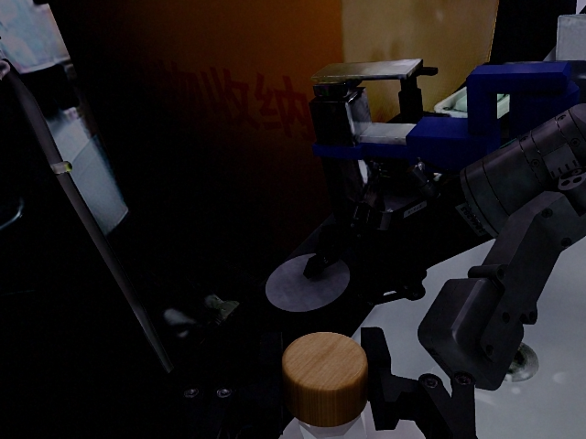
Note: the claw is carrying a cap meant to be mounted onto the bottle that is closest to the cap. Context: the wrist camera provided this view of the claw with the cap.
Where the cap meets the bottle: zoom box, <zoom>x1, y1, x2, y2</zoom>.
<zoom>250, 319, 370, 439</zoom>
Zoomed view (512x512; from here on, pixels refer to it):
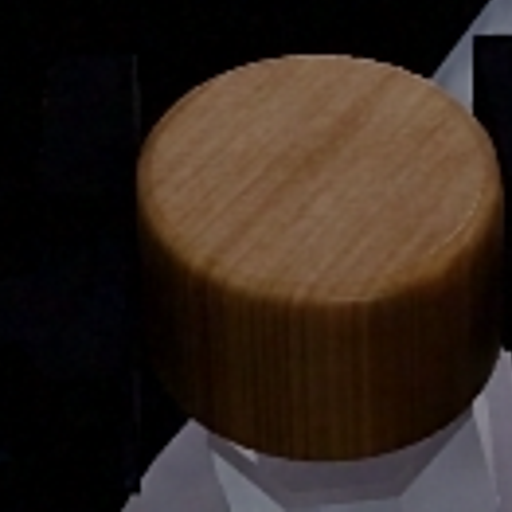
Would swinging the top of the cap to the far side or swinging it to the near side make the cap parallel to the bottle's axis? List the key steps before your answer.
If it were straight, the cap would be seen about 38° from end-on
It's seen about 45° from end-on
Its top leans 45 - 38 = 7° to the far side, so its leading end points to the near side
Final answer: Near side
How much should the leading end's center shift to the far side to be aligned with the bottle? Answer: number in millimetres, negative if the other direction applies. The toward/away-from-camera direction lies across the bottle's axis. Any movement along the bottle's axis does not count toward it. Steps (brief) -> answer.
Leading end at (321, 321), bottle at (337, 379)
Gap along the axis ≈ 8.3 mm
Pushed straight on, it lands at (340, 381)
Its miss has a component of 2.8 px to the near side
Scale that way ≈ 10.14 px/mm
Offset = 2.8 / 10.14 = 0.3 mm
Final answer: 0.3
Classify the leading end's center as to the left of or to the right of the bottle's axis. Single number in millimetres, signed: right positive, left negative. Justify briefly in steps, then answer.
Leading end at (321, 321), bottle at (337, 379)
Gap along the axis ≈ 8.3 mm
Pushed straight on, it lands at (340, 381)
Its miss has a component of 3.1 px right
Scale that way ≈ 11.7 px/mm
Offset = 3.1 / 11.7 = 0.3 mm
Final answer: 0.3
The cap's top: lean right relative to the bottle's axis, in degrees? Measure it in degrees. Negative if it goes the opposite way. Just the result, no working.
12
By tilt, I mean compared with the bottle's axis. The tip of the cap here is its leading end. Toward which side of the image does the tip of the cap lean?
Left
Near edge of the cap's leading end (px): (371, 462)
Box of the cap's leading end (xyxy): [143, 197, 502, 466]
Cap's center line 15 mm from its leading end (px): (317, 179)
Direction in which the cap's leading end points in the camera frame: [0.05, 0.91, 0.41]
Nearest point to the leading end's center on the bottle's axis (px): (318, 319)
